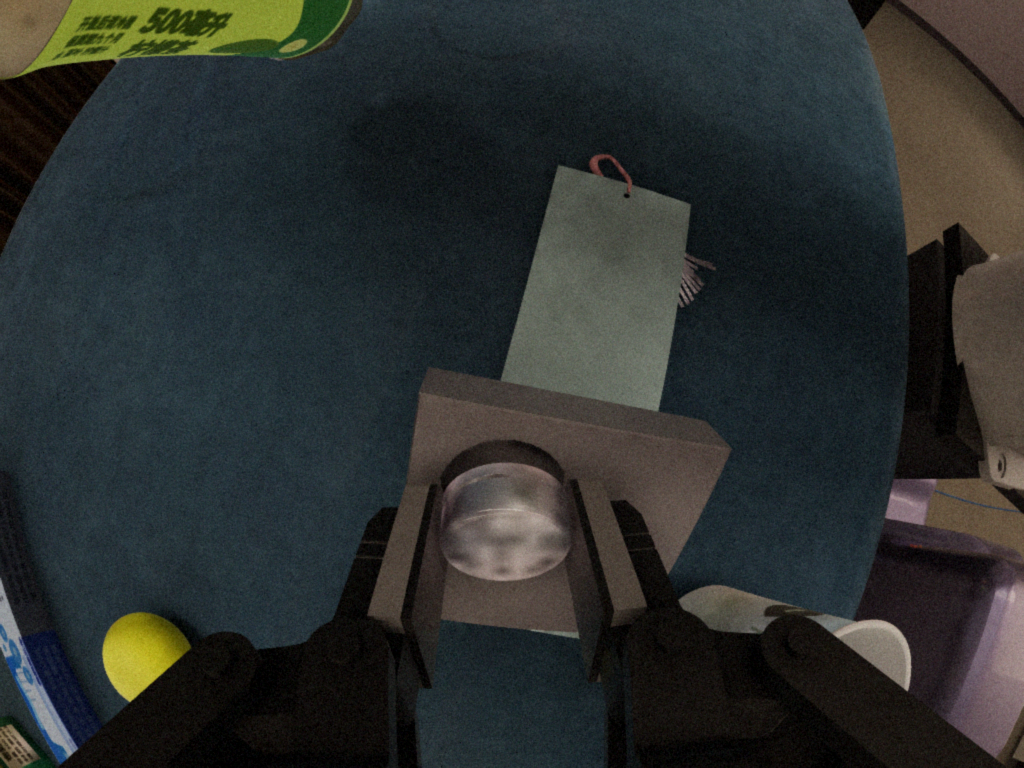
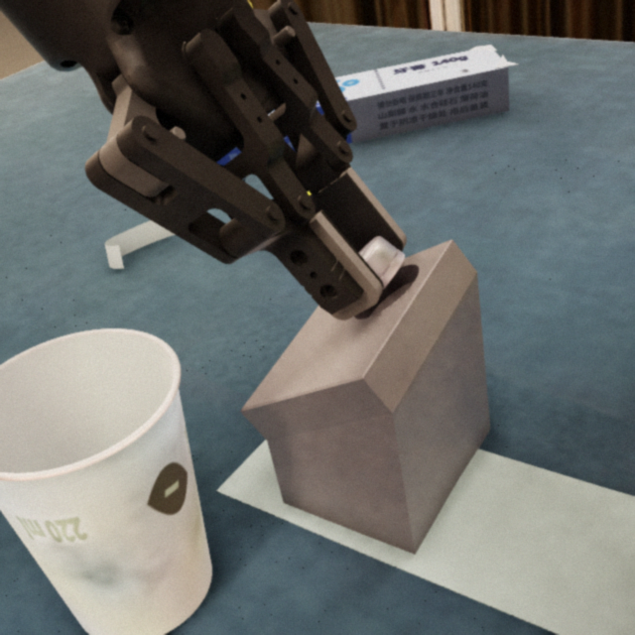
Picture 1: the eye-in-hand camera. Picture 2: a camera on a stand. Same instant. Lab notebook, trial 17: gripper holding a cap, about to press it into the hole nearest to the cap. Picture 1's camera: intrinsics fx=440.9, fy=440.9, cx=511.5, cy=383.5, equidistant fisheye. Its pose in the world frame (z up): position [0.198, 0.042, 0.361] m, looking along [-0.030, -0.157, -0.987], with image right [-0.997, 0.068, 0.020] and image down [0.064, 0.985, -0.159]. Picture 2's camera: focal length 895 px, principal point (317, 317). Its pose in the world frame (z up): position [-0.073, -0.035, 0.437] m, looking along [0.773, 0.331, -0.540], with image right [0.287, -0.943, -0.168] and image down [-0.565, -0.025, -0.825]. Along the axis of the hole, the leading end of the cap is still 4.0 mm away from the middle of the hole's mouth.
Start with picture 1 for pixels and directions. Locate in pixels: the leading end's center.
(504, 505)

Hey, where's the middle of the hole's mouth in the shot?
(503, 497)

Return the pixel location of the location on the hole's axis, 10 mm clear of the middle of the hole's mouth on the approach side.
(504, 524)

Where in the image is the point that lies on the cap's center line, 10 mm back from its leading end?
(505, 542)

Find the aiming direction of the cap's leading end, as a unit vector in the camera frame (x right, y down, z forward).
[-0.03, -0.57, 0.82]

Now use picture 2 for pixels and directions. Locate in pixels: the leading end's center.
(380, 283)

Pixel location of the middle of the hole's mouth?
(385, 291)

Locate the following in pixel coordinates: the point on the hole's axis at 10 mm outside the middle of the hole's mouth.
(369, 271)

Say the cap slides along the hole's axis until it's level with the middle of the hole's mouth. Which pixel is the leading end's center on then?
(386, 291)

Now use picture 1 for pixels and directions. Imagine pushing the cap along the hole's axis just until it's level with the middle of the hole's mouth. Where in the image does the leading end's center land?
(504, 495)

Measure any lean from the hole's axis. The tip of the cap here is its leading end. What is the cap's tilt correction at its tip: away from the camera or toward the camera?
The tip needs 13° away from the camera.

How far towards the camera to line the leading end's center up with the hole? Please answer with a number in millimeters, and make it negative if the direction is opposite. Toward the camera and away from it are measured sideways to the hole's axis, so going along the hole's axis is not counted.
-0.5
